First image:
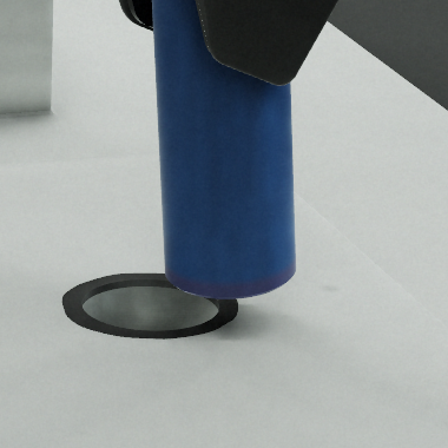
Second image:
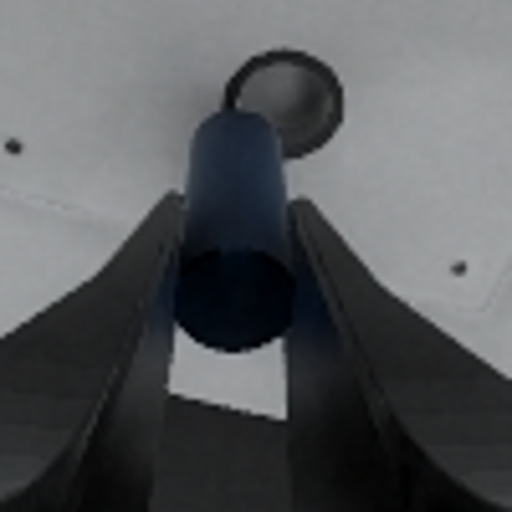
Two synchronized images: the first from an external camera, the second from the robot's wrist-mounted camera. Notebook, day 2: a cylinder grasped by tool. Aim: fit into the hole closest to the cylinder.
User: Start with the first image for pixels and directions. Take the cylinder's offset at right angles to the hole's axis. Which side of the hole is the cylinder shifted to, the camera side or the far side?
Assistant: The camera side, 3 mm.
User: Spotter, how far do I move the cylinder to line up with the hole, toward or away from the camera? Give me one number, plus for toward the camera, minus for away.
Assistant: -3 mm
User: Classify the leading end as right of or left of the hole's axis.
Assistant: right
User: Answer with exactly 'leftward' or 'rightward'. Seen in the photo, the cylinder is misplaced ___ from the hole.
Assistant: rightward
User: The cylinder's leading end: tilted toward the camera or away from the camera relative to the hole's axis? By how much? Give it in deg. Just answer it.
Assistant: away, 3°
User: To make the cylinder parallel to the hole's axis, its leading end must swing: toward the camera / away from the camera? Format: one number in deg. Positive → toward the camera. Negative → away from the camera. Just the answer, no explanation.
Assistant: +3
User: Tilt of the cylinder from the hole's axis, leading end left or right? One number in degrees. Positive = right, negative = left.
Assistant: +4
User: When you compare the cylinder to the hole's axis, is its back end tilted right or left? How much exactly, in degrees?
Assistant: left, 4°
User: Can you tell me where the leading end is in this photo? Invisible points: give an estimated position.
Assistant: (230, 273)
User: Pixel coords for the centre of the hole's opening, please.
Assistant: (150, 304)
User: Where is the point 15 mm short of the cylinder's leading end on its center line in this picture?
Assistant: (226, 160)
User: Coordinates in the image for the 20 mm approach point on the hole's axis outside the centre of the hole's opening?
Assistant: (155, 153)
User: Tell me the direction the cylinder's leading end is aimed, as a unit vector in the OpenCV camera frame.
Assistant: [0.02, 0.92, 0.40]
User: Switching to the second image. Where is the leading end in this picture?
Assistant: (236, 151)
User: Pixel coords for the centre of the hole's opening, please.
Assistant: (283, 107)
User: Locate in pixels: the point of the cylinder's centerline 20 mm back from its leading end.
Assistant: (235, 201)
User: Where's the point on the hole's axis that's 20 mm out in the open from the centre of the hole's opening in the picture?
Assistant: (289, 161)
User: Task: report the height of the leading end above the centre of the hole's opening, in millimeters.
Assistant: 6 mm
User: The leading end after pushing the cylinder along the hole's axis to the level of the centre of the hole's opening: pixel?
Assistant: (236, 136)
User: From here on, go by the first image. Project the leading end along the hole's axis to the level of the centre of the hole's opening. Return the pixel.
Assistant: (228, 316)
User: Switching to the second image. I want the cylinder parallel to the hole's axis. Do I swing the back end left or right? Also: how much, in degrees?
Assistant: 0°
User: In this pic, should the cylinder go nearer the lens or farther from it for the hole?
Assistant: Nearer
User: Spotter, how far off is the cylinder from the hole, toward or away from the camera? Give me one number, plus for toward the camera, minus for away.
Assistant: -5 mm
